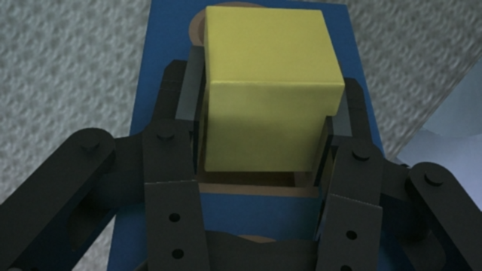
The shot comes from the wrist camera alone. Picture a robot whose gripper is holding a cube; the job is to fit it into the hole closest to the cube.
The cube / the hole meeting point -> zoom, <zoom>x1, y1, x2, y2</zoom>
<zoom>130, 0, 400, 270</zoom>
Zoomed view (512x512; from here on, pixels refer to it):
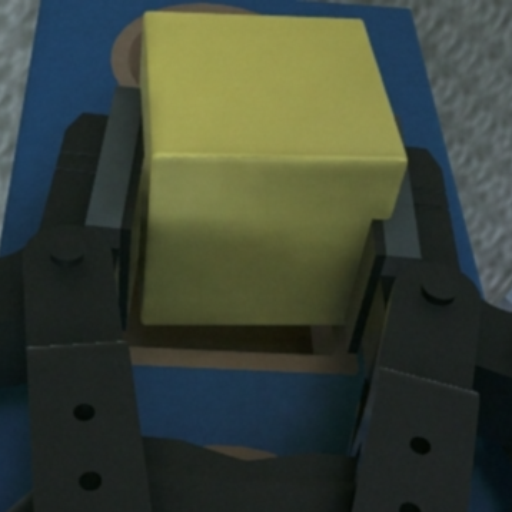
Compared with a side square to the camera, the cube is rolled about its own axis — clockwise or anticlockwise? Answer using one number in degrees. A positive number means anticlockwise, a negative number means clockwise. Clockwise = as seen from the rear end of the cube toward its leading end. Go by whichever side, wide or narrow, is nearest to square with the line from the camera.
+12
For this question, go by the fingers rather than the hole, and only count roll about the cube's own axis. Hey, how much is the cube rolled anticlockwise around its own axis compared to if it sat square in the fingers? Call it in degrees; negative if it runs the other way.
+8
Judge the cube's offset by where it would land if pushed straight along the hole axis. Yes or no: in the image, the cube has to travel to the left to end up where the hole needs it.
Yes
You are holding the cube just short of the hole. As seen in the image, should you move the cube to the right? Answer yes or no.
No
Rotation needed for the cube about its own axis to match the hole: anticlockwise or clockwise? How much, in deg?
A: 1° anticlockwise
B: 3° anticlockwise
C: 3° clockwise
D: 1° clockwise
C
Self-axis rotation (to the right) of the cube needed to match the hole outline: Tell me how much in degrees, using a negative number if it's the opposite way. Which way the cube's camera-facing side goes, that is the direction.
-3
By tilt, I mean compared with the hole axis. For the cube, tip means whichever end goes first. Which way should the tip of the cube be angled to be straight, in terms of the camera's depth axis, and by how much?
Away from the camera, 2°
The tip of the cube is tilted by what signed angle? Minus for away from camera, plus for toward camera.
+2°
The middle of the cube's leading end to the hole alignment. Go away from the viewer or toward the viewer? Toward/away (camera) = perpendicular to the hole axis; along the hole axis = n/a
Toward
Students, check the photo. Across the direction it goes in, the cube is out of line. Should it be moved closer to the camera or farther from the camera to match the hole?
Closer
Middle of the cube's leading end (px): [240, 247]
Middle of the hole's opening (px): [220, 266]
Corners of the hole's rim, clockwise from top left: [119, 187], [315, 198], [335, 356], [109, 345]
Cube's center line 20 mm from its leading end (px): [254, 161]
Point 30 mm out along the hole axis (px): [241, 137]
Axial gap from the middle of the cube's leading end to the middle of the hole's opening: 2.6 mm
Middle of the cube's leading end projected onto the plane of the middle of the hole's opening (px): [238, 257]
